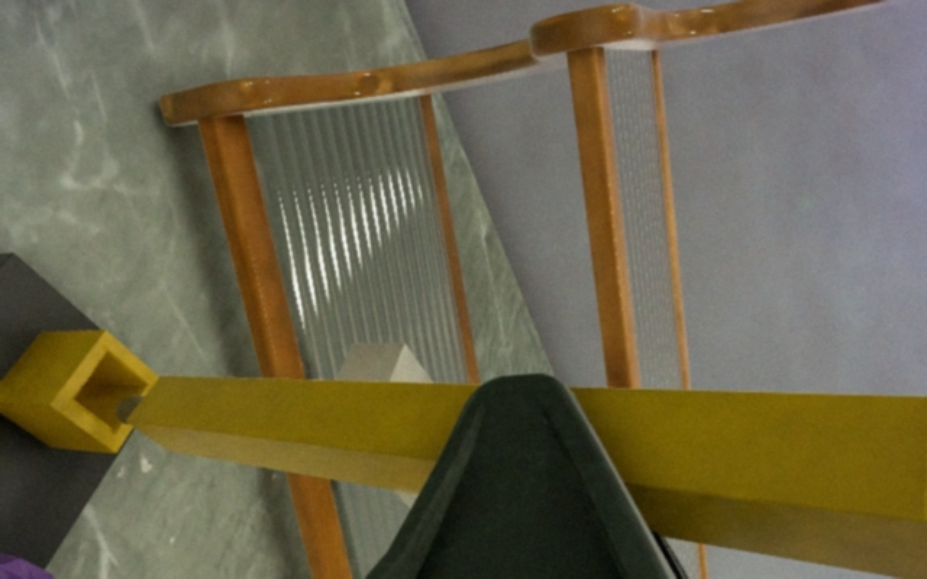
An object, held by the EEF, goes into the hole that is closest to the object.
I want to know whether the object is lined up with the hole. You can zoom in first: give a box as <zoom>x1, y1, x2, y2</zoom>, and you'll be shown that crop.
<zoom>0, 290, 230, 520</zoom>
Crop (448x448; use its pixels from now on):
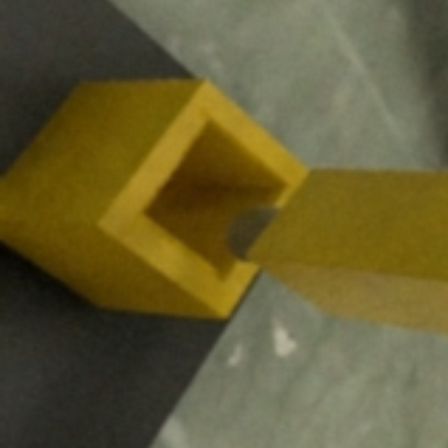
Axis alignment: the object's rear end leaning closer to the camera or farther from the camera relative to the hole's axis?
closer
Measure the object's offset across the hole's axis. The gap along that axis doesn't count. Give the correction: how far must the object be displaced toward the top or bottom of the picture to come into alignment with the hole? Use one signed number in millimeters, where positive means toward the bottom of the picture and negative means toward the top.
-4.7 mm
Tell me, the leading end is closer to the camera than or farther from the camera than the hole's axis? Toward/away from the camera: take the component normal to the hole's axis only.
closer
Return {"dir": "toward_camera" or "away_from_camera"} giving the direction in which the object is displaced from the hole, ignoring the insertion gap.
{"dir": "toward_camera"}
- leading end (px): x=245, y=233
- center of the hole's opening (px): x=216, y=199
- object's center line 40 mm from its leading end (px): x=388, y=247
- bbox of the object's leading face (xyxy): [221, 209, 269, 257]
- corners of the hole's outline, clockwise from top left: x=209, y=120, x=284, y=184, x=223, y=278, x=140, y=216
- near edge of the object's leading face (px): x=221, y=232
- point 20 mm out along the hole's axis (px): x=309, y=202
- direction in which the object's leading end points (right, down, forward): [-0.76, 0.07, 0.65]
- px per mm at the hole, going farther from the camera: 6.0
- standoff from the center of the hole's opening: 11.9 mm
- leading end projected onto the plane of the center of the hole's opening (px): x=191, y=230
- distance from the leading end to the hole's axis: 5.8 mm
